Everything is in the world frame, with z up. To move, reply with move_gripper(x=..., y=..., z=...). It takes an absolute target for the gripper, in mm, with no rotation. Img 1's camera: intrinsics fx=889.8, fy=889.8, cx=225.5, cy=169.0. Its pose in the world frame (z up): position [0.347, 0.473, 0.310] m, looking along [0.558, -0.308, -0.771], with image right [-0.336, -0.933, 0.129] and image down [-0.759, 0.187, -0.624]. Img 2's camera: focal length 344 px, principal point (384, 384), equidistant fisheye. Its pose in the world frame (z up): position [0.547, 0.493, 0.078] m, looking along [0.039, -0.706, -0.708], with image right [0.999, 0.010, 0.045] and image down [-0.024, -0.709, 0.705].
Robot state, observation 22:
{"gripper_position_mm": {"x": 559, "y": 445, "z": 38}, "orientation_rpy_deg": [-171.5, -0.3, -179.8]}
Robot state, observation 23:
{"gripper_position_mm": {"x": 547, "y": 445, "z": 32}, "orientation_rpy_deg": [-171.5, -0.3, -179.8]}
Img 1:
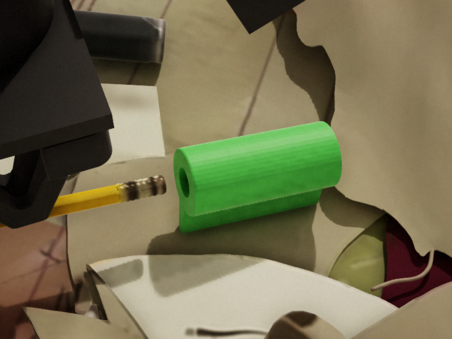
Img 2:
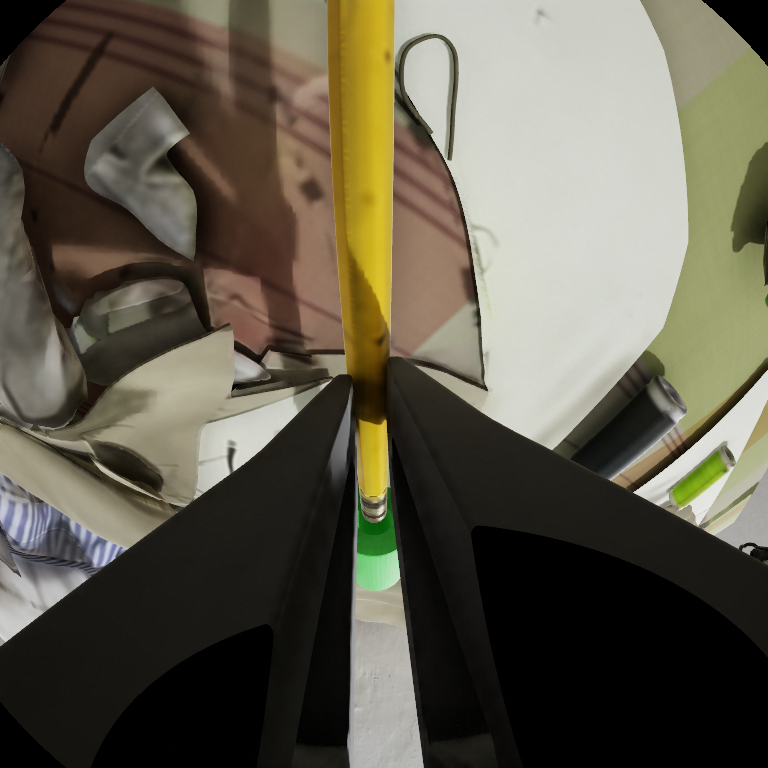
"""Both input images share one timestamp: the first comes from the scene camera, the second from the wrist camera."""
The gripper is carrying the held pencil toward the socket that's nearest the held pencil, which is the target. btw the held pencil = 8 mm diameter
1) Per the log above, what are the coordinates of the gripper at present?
{"x": 547, "y": 445, "z": 32}
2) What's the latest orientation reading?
[-171.5, -0.3, -179.8]
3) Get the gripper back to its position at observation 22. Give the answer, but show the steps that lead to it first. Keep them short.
Now at {"x": 547, "y": 445, "z": 32}
Move by {"x": 12, "y": 0, "z": 6}
x: 547 + 12 = 559
y: 445 + 0 = 445
z: 32 + 6 = 38
Answer: move_gripper(x=559, y=445, z=38)
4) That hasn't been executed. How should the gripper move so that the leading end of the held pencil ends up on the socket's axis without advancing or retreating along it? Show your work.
Now at {"x": 547, "y": 445, "z": 32}
Move by {"x": 0, "y": 0, "z": -2}
x: 547 + 0 = 547
y: 445 + 0 = 445
z: 32 - 2 = 30
Answer: move_gripper(x=547, y=445, z=30)
